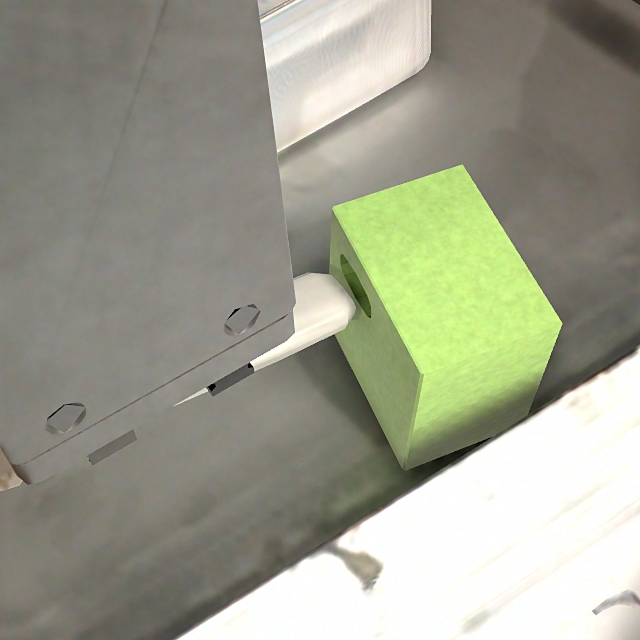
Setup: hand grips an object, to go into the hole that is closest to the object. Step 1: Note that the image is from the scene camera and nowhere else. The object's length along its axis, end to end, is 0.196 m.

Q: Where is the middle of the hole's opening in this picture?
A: (355, 285)
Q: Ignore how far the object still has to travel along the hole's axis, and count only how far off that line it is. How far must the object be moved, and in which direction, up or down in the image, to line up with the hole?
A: 0.8 mm up
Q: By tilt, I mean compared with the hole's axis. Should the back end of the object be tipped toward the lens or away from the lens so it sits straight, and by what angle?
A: Away from the lens, 9°
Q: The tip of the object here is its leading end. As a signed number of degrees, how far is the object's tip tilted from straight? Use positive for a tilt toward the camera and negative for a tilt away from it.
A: -9°
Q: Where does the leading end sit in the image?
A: (344, 292)
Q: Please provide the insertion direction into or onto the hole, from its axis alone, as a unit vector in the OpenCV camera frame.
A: [0.92, -0.32, 0.22]
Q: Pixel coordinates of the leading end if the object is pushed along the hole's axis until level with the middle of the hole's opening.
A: (354, 288)
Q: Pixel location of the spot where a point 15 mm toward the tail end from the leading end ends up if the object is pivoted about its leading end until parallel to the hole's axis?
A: (294, 309)
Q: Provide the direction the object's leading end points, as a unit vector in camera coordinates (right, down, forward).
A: [0.85, -0.37, 0.37]
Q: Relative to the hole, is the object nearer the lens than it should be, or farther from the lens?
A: Farther
